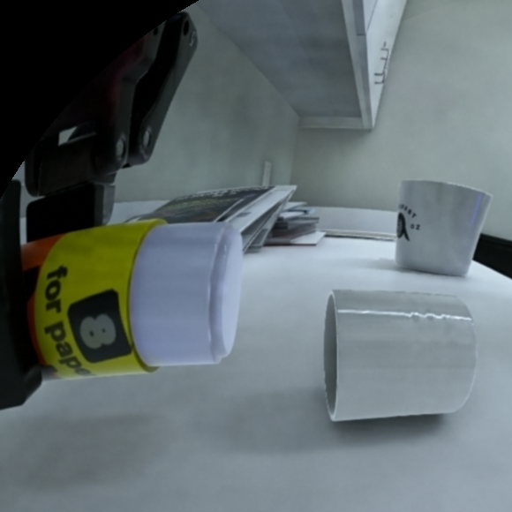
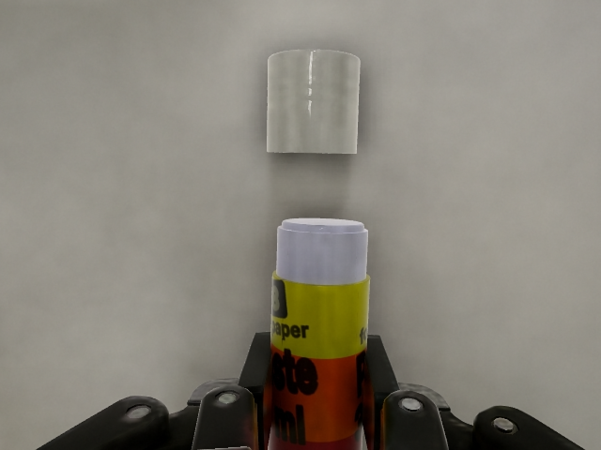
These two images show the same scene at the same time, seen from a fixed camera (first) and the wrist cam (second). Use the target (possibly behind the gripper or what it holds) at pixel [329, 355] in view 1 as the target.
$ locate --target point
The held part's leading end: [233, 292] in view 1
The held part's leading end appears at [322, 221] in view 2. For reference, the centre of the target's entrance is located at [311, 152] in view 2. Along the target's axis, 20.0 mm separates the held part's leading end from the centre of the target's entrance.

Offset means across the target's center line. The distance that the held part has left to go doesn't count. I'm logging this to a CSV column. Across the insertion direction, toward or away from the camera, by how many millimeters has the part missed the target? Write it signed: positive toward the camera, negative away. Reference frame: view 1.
8.2

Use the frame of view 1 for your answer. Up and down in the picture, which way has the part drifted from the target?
Up

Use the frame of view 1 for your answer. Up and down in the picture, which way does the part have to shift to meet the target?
Down

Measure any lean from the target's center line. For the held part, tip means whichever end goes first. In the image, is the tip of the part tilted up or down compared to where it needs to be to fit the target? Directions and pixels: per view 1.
down

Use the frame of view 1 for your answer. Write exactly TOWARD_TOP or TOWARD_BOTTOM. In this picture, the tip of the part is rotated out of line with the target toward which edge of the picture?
TOWARD_BOTTOM

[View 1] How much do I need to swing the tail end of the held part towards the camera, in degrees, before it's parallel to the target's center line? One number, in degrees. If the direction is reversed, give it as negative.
-1
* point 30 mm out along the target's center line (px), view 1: [196, 365]
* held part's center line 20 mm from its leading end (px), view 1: [138, 297]
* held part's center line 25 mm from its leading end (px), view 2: [319, 303]
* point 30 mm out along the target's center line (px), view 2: [309, 242]
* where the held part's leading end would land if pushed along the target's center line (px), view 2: [324, 153]
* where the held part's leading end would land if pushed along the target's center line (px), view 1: [335, 288]
